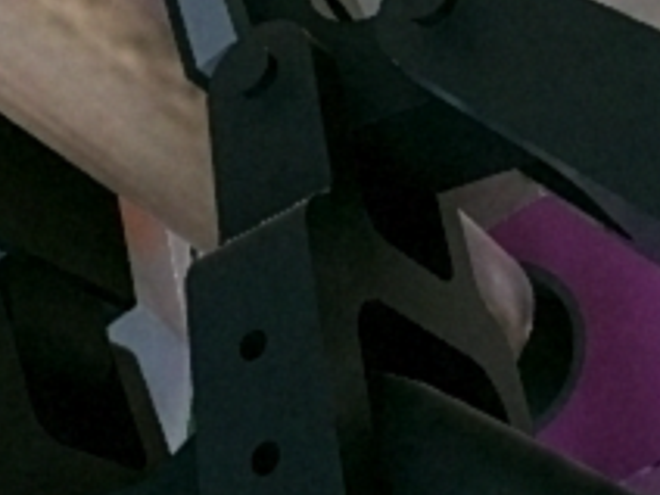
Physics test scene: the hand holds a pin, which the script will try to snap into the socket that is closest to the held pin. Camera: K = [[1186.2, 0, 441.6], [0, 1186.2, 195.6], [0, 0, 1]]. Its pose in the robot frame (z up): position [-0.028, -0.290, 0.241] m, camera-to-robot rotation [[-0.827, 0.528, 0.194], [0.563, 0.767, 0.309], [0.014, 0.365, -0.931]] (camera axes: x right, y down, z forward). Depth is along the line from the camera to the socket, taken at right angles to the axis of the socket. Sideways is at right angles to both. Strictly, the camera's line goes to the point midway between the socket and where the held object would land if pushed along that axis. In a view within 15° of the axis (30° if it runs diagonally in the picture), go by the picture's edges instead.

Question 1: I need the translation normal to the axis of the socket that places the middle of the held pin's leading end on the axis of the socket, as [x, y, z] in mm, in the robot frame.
[-0.2, 0.3, 0.4]
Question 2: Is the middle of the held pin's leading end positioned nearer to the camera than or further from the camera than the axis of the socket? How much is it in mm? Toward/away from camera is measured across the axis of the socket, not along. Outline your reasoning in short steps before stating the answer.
Leading end at (463, 330), socket at (491, 353)
Gap along the axis ≈ 9.8 mm
Pushed straight in, it lands at (489, 351)
Its miss has a component of 2.7 px further from the camera
Scale that way ≈ 5.12 px/mm
Offset = 2.7 / 5.12 = 0.5 mm
Answer: 0.5 mm further
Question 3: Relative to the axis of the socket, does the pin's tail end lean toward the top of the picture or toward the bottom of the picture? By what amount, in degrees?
1° up
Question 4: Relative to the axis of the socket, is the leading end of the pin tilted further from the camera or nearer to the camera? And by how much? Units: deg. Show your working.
If it were straight, the pin would be seen about 34° from end-on
It's seen about 44° from end-on
Its tail end leans 44 - 34 = 10° further from the camera, so its leading end points nearer to the camera
Answer: 10° nearer
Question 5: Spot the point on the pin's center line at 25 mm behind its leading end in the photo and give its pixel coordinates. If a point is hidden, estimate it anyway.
(369, 254)
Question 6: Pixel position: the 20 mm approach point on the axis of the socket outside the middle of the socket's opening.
(435, 309)
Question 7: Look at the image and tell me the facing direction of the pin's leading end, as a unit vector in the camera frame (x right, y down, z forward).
[0.56, 0.52, 0.65]
